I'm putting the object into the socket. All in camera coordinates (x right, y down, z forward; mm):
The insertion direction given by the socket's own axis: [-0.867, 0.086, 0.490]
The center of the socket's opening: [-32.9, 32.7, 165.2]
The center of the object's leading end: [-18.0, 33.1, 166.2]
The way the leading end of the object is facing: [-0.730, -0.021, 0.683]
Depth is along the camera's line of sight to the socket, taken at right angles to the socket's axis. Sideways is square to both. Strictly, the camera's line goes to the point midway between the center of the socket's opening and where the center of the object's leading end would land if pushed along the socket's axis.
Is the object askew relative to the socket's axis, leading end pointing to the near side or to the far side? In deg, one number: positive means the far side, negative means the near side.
12.4
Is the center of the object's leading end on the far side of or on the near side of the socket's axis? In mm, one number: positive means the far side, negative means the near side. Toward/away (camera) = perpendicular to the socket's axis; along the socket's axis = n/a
8.3
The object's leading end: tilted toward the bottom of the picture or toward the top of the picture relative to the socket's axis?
up
